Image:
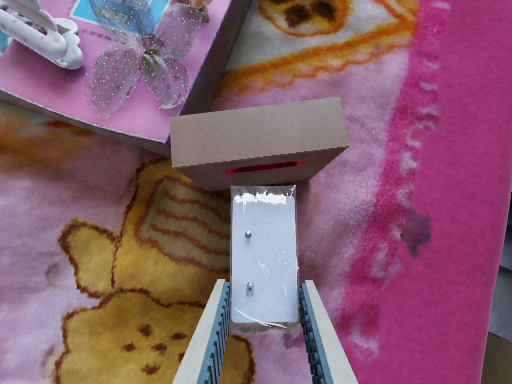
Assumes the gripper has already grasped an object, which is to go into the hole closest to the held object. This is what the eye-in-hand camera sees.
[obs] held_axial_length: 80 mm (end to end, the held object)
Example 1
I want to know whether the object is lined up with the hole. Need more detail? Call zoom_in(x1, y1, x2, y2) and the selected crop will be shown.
zoom_in(100, 84, 400, 384)
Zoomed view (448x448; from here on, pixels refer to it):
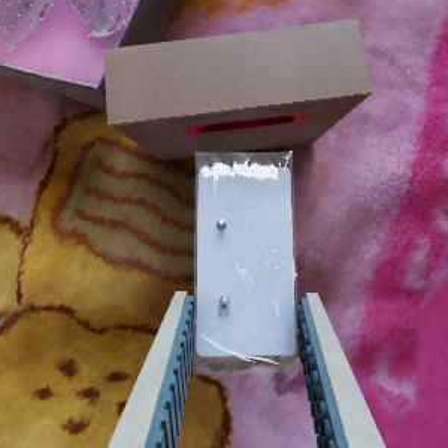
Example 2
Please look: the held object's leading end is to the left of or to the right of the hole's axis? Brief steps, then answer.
Leading end at [243, 151], hole at [245, 124]
Gap along the axis ≈ 11.3 mm
Pushed straight in, it lands at [240, 123]
Its miss has a component of 5.1 px left
Scale that way ≈ 2.49 px/mm
Offset = 5.1 / 2.49 = 2.0 mm
=> left
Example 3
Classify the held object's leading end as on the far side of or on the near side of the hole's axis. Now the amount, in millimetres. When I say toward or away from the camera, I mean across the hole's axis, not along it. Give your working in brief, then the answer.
Leading end at [243, 151], hole at [245, 124]
Gap along the axis ≈ 11.3 mm
Pushed straight in, it lands at [240, 123]
Its miss has a component of 1.2 px to the near side
Scale that way ≈ 0.69 px/mm
Offset = 1.2 / 0.69 = 1.7 mm
=> near side, 1.7 mm
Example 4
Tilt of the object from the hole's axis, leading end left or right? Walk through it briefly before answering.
Leading end at [243, 151]
50 mm back along its center line: [244, 284]
If it were straight, that would be at [261, 284]
The difference has a component of 16.7 px left
At about 2.72 px/mm, that's 16.7 / 2.72 = 6.1 mm
Its rear end leans asin(6.1 / 50) = 7° that way, so its leading end points right
=> right
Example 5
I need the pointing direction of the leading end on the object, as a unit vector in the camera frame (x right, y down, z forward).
[0.00, -0.99, 0.14]
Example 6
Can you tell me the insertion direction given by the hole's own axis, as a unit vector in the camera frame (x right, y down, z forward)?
[-0.12, -0.98, 0.16]
